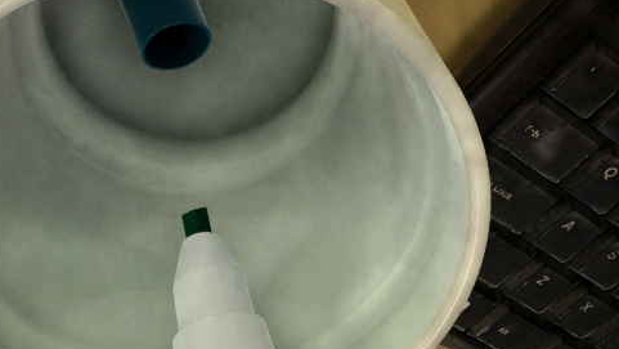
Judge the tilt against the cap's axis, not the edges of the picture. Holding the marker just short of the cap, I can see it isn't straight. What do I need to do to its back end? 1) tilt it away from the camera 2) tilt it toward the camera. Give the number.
1

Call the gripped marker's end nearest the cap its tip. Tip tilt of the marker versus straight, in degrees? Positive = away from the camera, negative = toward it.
+4°

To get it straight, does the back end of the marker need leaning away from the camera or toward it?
Away from the camera

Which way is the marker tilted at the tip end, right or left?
Right

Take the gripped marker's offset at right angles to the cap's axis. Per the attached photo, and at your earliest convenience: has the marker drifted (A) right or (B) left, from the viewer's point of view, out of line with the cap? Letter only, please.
B

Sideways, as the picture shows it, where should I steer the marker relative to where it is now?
Further right

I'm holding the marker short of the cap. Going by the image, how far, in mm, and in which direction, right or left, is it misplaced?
7.1 mm, left
